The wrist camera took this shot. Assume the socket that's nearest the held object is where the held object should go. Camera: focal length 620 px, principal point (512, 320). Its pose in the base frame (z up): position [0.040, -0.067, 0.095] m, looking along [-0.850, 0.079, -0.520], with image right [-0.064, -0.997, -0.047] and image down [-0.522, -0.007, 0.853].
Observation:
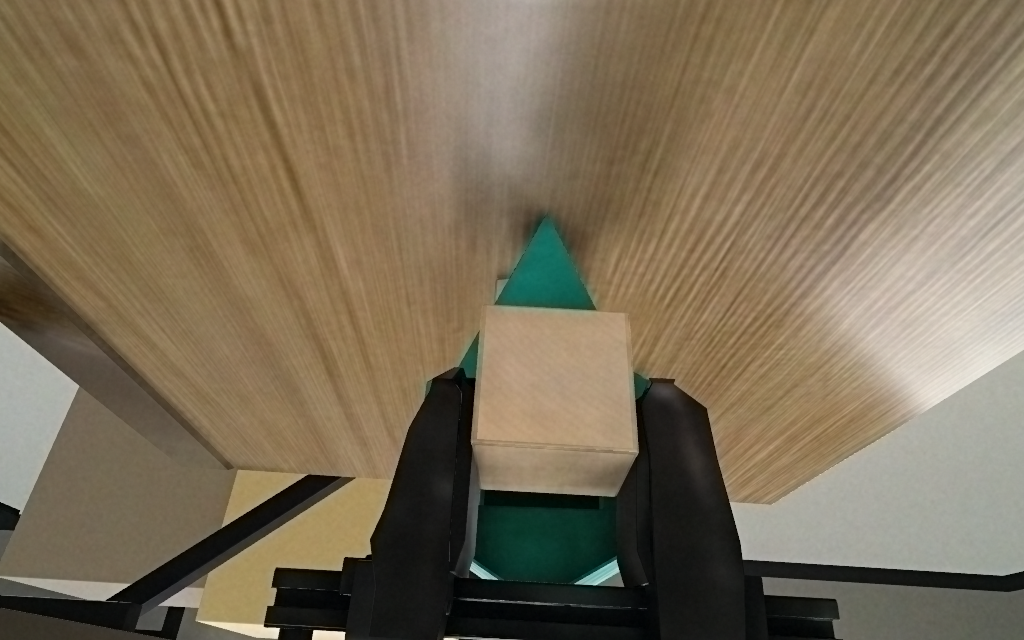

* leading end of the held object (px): (548, 430)
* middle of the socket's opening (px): (540, 448)
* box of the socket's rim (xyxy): [474, 393, 603, 509]
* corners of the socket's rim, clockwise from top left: (483, 393), (600, 395), (603, 509), (474, 505)
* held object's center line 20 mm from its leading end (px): (554, 394)
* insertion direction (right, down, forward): [0.06, 0.52, 0.85]
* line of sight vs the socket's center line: 20 degrees
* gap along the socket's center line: 19.0 mm
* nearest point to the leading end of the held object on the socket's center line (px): (538, 420)
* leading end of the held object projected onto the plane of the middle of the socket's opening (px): (549, 457)
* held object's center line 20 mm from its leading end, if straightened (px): (547, 394)
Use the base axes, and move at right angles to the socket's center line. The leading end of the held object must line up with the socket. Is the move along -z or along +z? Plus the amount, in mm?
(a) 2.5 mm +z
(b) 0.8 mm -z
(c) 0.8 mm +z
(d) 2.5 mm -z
d
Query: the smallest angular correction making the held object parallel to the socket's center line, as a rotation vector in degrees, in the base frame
[0, 0, 4]
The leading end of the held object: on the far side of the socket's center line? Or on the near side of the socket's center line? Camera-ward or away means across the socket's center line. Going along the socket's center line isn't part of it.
near side
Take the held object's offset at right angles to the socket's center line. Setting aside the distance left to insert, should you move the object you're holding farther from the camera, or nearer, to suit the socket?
Farther
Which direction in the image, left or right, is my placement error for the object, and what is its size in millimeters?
Right, 2.4 mm
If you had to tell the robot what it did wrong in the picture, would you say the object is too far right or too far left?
I'd say it's too far right.
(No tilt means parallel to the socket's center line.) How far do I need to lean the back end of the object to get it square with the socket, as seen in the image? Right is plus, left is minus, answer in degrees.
-4°
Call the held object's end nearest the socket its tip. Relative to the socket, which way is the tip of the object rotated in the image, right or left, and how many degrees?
Left, 4 degrees
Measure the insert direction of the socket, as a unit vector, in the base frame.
[-1.00, 0.00, 0.00]
